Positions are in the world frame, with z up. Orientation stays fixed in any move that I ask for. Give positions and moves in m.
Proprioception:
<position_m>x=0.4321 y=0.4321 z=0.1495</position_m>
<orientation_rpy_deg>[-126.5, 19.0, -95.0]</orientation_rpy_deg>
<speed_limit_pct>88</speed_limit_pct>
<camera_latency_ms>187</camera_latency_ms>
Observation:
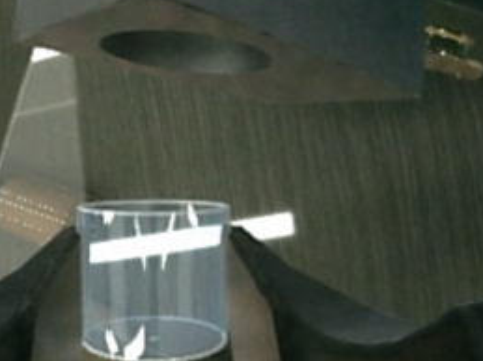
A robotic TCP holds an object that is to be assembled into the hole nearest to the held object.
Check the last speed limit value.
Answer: 88%
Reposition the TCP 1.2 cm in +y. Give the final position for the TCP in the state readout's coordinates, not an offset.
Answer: x=0.4321 y=0.4441 z=0.1495
